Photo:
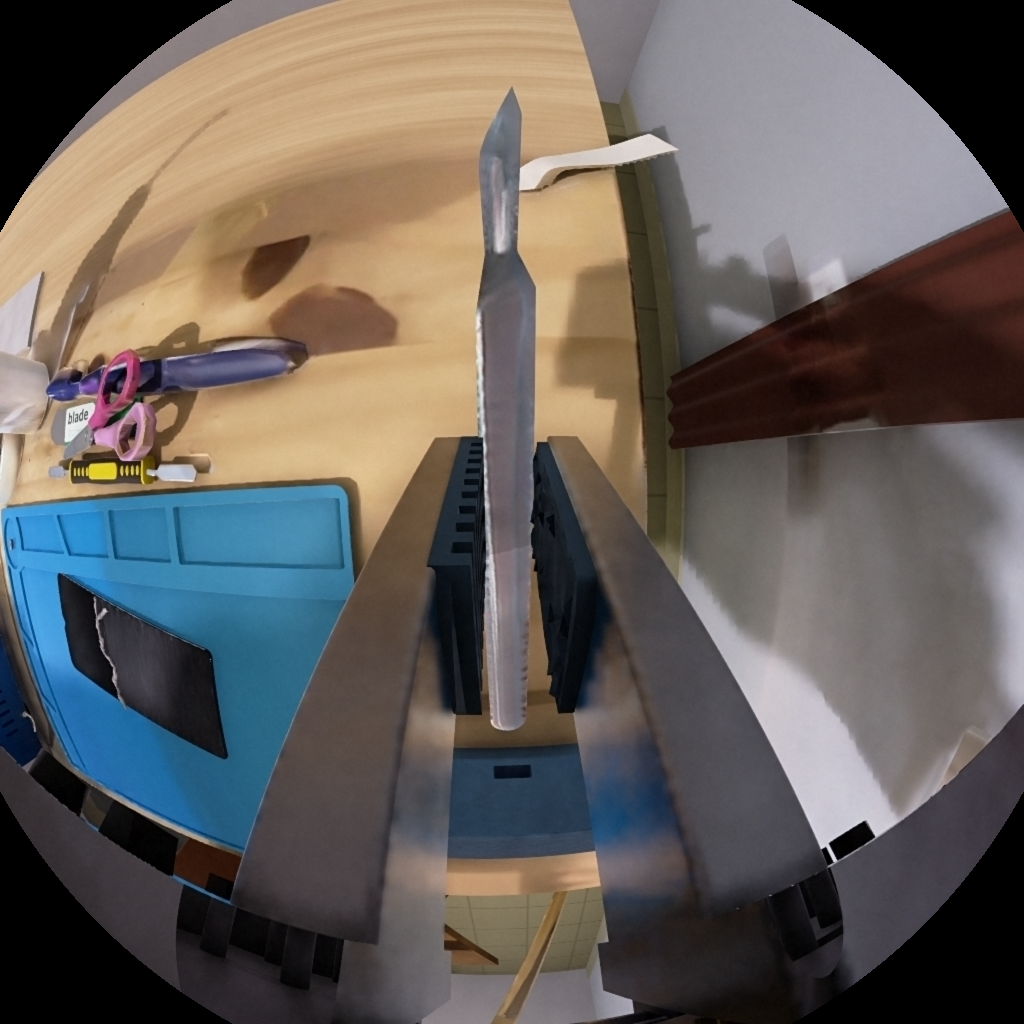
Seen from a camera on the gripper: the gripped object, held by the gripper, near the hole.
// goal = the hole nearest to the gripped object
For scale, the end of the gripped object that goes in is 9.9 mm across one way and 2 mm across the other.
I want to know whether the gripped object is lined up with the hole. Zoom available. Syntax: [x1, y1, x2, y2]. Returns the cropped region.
[410, 640, 590, 820]
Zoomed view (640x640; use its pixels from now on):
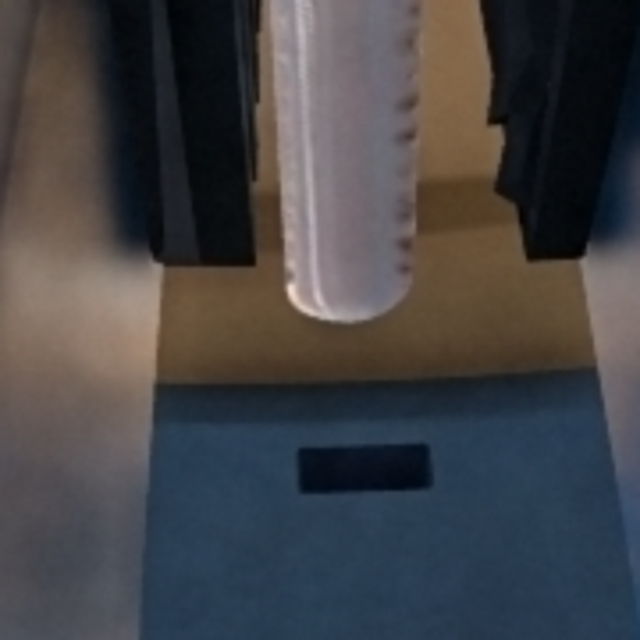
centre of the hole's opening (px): [364, 468]
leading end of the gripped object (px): [345, 314]
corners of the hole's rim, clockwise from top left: [295, 447], [429, 442], [433, 488], [296, 493]
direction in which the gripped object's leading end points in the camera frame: [0.00, 0.92, 0.39]
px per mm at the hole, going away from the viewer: 8.5

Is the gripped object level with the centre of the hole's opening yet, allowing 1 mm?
no
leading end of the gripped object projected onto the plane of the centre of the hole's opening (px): [348, 483]
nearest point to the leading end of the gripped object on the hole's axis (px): [364, 297]

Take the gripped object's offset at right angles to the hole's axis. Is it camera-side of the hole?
Yes.

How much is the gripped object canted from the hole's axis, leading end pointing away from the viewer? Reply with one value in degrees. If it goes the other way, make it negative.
-3

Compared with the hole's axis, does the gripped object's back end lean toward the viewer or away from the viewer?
away
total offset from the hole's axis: 2.3 mm
